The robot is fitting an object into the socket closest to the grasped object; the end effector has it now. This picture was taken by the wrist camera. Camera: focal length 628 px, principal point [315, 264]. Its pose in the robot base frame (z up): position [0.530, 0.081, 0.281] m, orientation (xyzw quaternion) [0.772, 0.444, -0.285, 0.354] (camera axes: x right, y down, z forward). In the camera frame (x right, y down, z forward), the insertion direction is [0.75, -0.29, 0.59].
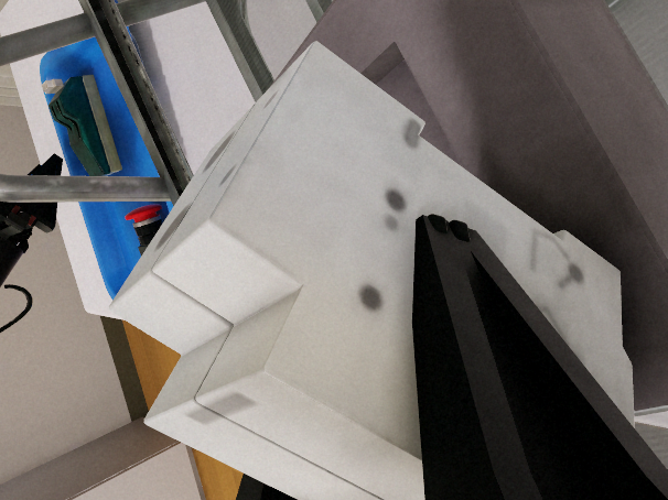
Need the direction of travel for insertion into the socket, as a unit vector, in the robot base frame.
[0.00, 0.00, -1.00]

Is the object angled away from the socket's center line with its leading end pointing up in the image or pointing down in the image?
up

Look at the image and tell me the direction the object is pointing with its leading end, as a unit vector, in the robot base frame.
[-0.65, -0.06, -0.75]

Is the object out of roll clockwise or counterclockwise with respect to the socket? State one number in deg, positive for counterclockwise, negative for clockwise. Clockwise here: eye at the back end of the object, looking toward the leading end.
-1

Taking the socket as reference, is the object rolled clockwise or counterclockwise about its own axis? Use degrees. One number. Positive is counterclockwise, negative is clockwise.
-1

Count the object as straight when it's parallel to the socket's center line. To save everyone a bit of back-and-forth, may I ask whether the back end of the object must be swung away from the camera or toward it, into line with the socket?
Away

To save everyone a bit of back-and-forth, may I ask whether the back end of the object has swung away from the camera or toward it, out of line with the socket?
Toward

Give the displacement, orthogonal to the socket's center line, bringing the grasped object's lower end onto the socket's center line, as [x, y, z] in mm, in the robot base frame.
[-2.2, -25.2, 0.0]

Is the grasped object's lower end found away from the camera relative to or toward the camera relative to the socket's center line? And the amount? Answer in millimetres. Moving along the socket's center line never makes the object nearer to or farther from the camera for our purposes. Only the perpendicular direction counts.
toward, 25.2 mm

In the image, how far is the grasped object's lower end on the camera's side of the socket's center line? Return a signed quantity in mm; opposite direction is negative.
25.2

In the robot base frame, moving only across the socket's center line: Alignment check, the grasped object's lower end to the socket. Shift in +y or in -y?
-y

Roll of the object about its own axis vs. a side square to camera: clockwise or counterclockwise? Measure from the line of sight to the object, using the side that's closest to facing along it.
clockwise

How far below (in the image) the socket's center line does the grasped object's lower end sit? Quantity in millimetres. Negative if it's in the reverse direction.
-2.3

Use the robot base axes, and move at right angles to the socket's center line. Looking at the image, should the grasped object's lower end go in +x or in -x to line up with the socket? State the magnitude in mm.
-x, 2.2 mm
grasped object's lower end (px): [413, 207]
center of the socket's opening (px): [416, 218]
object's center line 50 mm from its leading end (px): [353, 480]
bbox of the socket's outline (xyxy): [308, 32, 558, 379]
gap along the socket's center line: 25.7 mm
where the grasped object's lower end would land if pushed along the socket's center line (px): [497, 177]
